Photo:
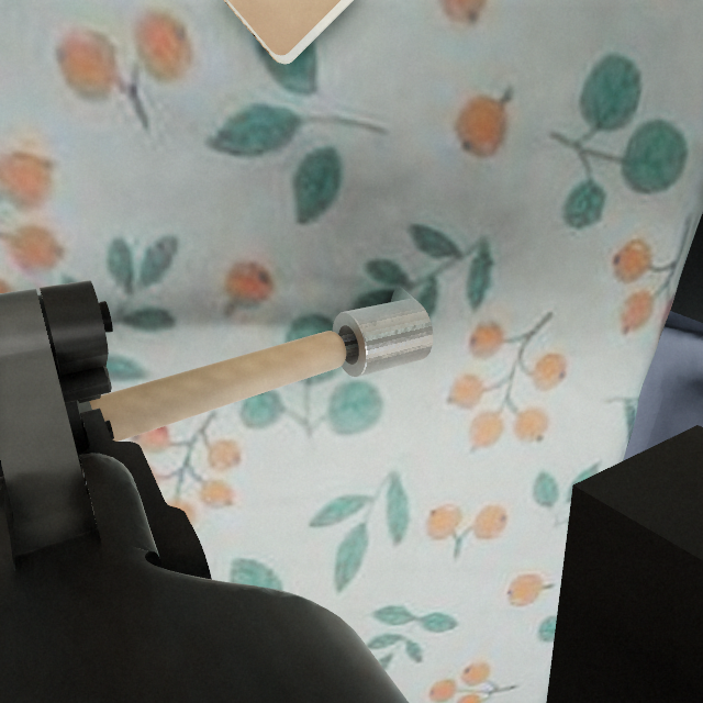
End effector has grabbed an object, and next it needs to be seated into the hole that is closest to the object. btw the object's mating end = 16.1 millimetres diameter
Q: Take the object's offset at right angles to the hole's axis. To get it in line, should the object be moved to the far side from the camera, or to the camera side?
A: To the camera side, 3.9 mm.
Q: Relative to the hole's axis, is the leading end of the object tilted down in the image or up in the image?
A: up
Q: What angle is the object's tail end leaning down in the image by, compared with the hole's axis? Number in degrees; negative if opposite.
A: 3.3
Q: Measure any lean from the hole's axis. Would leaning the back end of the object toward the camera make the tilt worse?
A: Yes
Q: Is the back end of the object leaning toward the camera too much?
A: Yes
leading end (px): (340, 347)
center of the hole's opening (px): (348, 345)
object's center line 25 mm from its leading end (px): (290, 362)
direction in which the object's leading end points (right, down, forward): [0.78, -0.25, 0.57]
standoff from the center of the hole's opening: 2.1 mm
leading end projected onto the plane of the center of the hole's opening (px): (344, 346)
